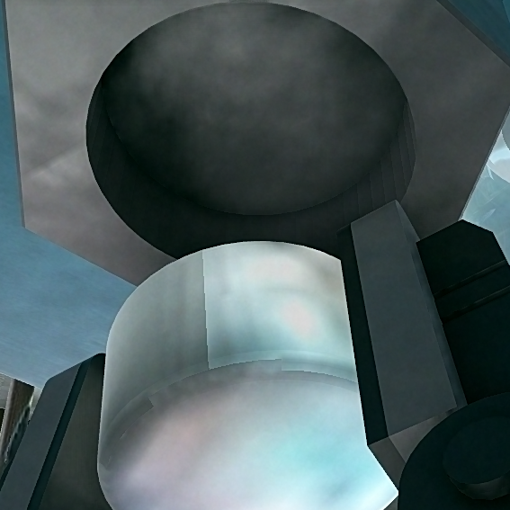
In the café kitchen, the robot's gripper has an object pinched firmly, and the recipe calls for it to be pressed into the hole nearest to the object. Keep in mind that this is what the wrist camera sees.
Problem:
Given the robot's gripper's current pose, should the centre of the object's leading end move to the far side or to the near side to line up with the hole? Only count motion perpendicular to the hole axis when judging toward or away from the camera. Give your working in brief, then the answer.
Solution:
Leading end at [249, 345], hole at [252, 159]
Gap along the axis ≈ 12.8 mm
Pushed straight in, it lands at [251, 265]
Its miss has a component of 105.5 px to the far side
Scale that way ≈ 6.52 px/mm
Offset = 105.5 / 6.52 = 16.2 mm
Answer: Near side

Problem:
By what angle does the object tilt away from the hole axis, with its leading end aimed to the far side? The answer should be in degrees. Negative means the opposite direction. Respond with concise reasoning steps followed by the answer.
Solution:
If it were straight, the object would be seen about 50° from end-on
It's seen about 46° from end-on
Its tail end leans 50 - 46 = 4° to the near side, so its leading end points to the far side
Answer: 4

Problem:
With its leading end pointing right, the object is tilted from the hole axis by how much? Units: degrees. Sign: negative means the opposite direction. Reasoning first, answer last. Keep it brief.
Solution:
Leading end at [249, 345]
10 mm back along its center line: [258, 412]
If it were straight, that would be at [246, 417]
The difference has a component of 11.2 px right
At about 9.43 px/mm, that's 11.2 / 9.43 = 1.2 mm
Its tail end leans asin(1.2 / 10) = 7° that way, so its leading end points left
Answer: -7
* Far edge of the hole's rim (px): [248, 276]
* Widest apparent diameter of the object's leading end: 280 px
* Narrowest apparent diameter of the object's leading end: 196 px
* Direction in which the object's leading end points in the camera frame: [-0.12, -0.71, 0.70]
